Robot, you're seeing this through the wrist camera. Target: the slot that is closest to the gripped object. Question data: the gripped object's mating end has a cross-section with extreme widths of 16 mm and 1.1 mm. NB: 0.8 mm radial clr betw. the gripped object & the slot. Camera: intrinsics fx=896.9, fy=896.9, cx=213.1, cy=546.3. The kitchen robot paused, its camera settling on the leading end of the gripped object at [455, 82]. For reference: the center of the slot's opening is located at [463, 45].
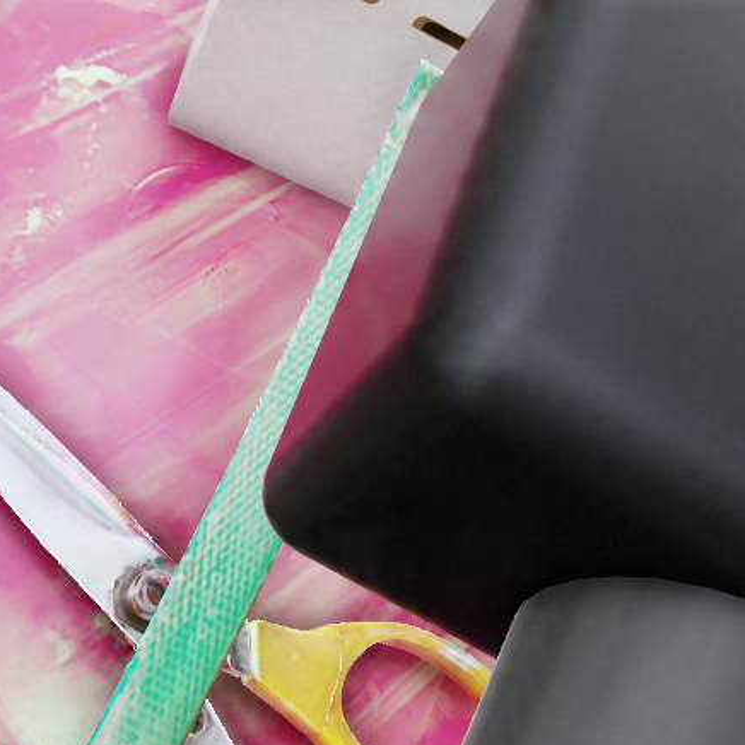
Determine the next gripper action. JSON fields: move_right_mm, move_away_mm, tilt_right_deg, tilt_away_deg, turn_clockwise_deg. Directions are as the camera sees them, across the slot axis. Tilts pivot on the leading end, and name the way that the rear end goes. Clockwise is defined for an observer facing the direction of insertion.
{"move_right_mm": 0.0, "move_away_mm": 0.0, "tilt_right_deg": 12, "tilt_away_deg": -7, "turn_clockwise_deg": 3}
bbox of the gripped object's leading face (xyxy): [421, 59, 488, 104]
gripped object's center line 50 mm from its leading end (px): [341, 311]
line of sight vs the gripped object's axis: 55.2 degrees
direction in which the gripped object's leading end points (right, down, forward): [0.44, -0.89, 0.08]
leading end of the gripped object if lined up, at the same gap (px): [455, 81]
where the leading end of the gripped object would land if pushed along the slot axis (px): [463, 45]
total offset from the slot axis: 0.0 mm
